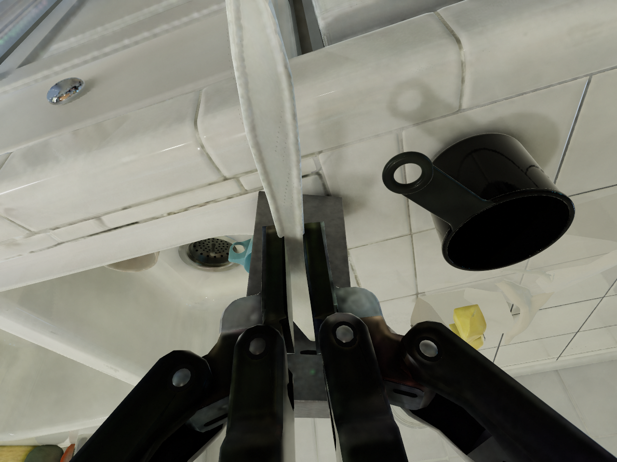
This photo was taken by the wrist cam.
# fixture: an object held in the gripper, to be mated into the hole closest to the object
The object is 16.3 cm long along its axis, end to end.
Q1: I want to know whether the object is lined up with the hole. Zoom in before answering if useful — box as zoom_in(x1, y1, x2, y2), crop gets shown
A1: zoom_in(270, 290, 370, 390)
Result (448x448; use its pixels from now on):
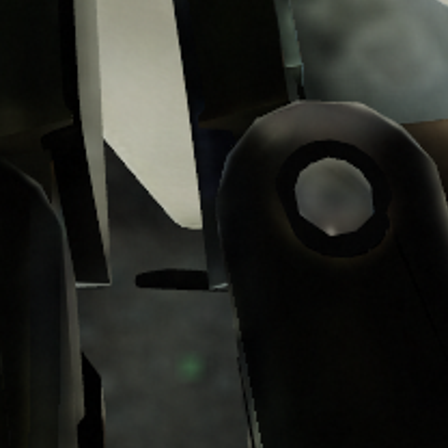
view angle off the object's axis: 23 degrees
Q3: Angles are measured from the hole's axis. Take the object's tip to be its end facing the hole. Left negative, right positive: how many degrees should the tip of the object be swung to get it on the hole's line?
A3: -10°
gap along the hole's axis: 2.9 mm
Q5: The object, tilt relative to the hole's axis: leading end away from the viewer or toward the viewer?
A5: away
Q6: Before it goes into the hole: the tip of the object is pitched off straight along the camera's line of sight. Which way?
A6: Away from the lens
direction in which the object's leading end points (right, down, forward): [0.08, 0.63, 0.77]
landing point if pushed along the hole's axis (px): [196, 237]
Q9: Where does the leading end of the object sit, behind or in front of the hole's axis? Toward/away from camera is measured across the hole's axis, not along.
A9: behind
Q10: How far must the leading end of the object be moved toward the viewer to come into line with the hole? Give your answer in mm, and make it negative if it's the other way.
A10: 5.4
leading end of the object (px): [199, 227]
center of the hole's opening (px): [183, 279]
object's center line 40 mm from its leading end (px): [171, 62]
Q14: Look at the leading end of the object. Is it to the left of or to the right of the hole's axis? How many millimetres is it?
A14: 0.0 mm
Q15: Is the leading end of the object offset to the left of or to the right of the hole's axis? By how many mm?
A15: 0.0 mm
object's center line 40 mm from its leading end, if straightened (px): [250, 56]
